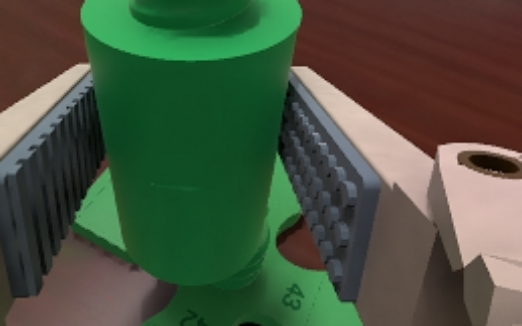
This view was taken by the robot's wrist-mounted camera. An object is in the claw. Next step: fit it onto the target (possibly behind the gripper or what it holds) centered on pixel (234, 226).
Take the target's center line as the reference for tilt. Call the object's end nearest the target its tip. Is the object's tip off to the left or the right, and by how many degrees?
The right, 2°
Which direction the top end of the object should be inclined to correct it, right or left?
It should be inclined to the right.
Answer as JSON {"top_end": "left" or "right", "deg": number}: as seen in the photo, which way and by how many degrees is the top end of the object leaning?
{"top_end": "left", "deg": 2}
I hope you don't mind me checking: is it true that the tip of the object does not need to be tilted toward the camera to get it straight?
Yes
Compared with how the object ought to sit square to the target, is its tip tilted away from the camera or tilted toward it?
Toward it
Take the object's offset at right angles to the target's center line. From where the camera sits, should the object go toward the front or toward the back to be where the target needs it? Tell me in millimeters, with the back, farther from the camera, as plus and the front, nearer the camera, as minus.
+6 mm
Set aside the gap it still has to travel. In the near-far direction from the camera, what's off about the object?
It's too near the camera.
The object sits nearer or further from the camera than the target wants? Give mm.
Nearer, 6 mm.
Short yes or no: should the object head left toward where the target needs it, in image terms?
No
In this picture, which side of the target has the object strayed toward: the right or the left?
It has strayed toward the left.
